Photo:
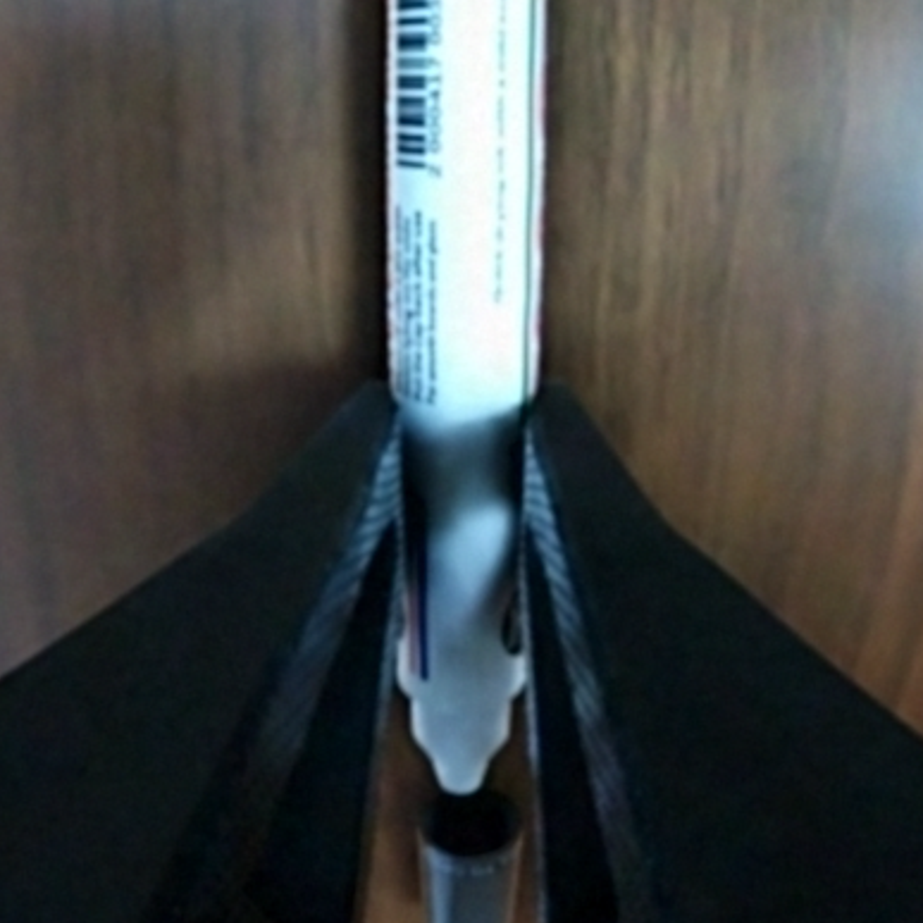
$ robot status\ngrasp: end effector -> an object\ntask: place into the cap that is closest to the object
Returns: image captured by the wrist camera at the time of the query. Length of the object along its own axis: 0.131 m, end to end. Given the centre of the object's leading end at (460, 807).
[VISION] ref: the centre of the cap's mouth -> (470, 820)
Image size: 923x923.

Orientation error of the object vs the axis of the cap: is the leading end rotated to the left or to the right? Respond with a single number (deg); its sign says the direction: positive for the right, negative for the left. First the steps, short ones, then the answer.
Leading end at (460, 807)
50 mm back along its center line: (462, 529)
If it were straight, that would be at (463, 531)
The difference has a component of 0.9 px to the left
At about 8.69 px/mm, that's 0.9 / 8.69 = 0.1 mm
Its back end leans asin(0.1 / 50) = 0° that way
=> 0

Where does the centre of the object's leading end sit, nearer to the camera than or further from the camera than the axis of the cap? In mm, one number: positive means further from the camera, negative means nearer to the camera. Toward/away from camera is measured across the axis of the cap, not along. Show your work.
Leading end at (460, 807), cap at (470, 820)
Gap along the axis ≈ 4.0 mm
Pushed straight in, it lands at (460, 822)
Its miss has a component of 2.3 px nearer to the camera
Scale that way ≈ 4.84 px/mm
Offset = 2.3 / 4.84 = 0.5 mm
=> -0.5
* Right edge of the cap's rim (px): (516, 820)
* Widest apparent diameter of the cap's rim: 92 px
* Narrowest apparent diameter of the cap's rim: 65 px
